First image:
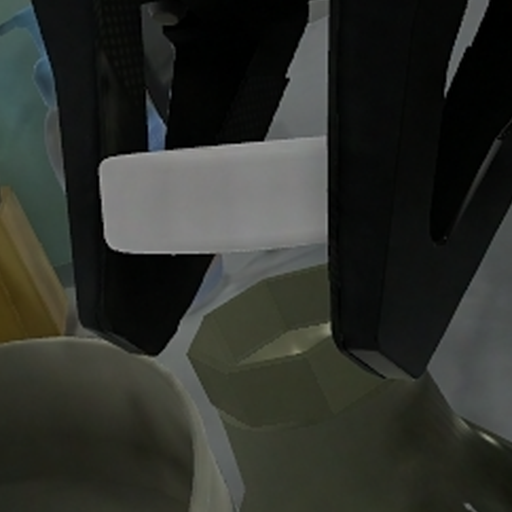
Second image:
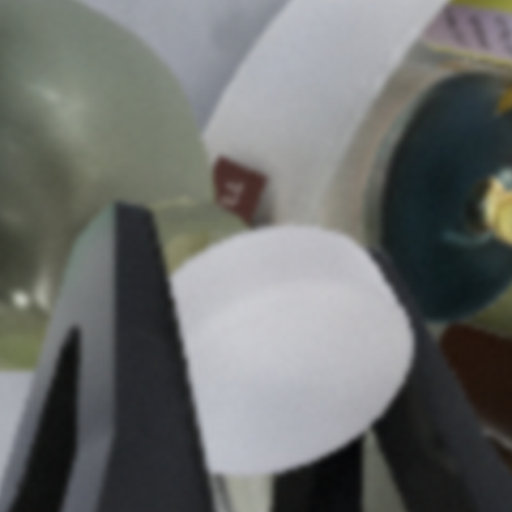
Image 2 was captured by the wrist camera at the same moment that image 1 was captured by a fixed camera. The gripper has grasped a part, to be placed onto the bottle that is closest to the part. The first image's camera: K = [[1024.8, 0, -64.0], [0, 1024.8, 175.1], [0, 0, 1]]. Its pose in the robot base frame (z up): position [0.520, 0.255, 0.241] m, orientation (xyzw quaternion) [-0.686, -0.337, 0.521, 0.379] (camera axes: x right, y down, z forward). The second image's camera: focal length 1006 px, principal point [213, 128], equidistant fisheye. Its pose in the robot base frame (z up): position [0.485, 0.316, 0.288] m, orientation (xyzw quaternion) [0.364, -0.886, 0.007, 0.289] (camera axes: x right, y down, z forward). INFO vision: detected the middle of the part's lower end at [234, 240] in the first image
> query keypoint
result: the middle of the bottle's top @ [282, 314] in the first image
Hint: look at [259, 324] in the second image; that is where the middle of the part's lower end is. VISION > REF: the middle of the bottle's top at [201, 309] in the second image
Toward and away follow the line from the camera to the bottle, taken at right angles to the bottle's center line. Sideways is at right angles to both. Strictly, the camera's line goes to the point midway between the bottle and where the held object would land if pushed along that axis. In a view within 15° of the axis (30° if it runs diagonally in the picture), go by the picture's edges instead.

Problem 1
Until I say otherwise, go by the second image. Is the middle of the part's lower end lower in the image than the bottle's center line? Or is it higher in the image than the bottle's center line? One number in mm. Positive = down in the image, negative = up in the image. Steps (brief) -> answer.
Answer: Leading end at [259, 324], bottle at [201, 309]
Gap along the axis ≈ 12.4 mm
Pushed straight on, it lands at [206, 290]
Its miss has a component of 18.3 px up in the image
Scale that way ≈ 7.66 px/mm
Offset = 18.3 / 7.66 = 2.4 mm
Answer: -2.4

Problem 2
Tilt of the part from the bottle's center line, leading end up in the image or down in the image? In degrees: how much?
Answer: Up, 24°
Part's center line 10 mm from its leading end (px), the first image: [226, 159]
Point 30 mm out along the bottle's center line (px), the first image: [184, 105]
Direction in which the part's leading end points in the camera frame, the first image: [0.10, 1.00, 0.02]
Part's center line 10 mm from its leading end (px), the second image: [285, 382]
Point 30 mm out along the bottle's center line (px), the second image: [343, 403]
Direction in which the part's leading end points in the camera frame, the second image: [-0.26, -0.52, 0.81]
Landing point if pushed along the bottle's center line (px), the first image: [274, 325]

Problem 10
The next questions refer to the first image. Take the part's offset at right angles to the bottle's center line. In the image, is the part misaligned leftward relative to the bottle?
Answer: Yes

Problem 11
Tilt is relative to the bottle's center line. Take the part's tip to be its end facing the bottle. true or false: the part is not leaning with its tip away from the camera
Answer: true

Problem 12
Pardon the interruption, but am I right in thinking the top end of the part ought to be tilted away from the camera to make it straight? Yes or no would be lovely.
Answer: No
